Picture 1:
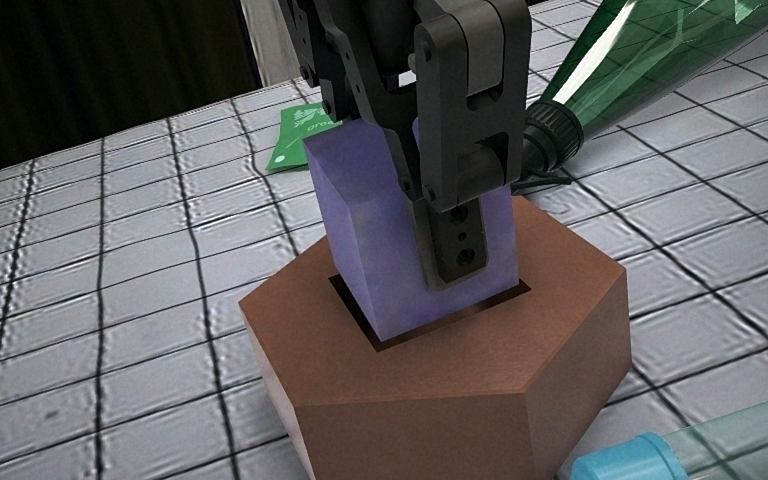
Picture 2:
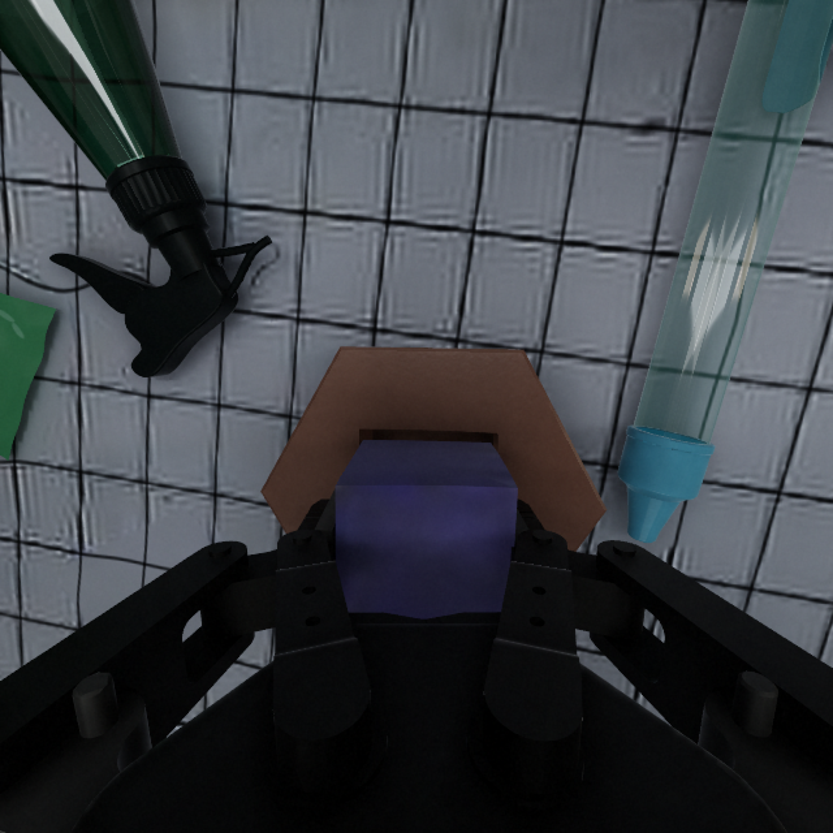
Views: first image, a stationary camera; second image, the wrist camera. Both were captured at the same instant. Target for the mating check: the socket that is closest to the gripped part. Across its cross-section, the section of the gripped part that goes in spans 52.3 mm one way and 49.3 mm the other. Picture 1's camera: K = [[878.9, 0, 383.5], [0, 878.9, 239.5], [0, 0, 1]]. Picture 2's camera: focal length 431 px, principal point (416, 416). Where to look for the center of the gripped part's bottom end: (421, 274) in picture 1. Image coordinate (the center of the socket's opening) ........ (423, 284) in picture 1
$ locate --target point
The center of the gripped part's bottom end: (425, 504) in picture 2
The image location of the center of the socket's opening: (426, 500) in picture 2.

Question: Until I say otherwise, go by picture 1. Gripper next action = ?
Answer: Swing the gripped part's back end 6.5° away from the camera, pivoting on its leading end. Then push it straight in.
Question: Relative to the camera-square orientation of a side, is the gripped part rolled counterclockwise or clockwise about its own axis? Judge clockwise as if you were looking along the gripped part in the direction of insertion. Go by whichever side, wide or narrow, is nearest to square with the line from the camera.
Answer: Counterclockwise
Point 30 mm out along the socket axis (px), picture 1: (408, 210)
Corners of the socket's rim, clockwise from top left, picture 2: (359, 427), (499, 432), (492, 572), (359, 562)
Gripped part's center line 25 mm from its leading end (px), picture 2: (427, 533)
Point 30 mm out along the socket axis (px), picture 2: (419, 532)
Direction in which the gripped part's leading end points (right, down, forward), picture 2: [0.00, -0.19, 0.98]
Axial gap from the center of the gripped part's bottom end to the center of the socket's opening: 4 mm
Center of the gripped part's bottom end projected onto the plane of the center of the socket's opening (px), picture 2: (426, 500)
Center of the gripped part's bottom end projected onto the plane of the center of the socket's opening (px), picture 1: (423, 284)
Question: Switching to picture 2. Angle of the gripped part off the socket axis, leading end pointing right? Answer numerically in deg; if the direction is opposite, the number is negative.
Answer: -6.5
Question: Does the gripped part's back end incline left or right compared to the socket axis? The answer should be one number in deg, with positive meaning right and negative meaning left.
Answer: 6.5
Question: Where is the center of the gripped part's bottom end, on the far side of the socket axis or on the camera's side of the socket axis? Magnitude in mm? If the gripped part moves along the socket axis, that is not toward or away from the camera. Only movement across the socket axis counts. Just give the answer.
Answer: 0 mm
